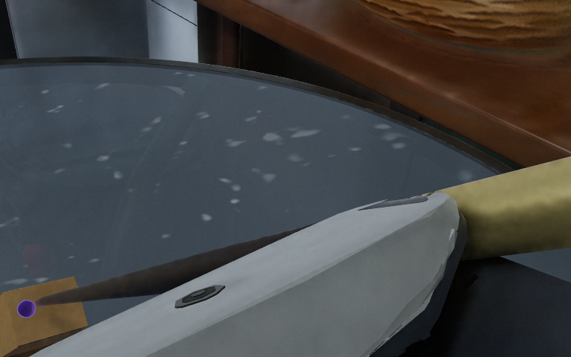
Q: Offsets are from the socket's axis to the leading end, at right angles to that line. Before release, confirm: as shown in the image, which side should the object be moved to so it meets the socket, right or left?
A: Left

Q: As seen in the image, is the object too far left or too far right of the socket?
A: Too far right

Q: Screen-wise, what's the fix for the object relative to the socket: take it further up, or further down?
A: Take it further down on the screen.

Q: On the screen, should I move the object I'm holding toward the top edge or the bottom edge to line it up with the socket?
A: bottom

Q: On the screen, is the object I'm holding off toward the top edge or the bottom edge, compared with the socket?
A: top

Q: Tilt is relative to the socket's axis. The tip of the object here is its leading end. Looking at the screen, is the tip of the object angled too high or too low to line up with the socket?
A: Too high

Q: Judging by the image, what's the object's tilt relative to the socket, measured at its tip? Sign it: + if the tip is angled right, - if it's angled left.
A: 2°

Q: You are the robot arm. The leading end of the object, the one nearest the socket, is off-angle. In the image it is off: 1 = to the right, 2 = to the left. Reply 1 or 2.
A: 1
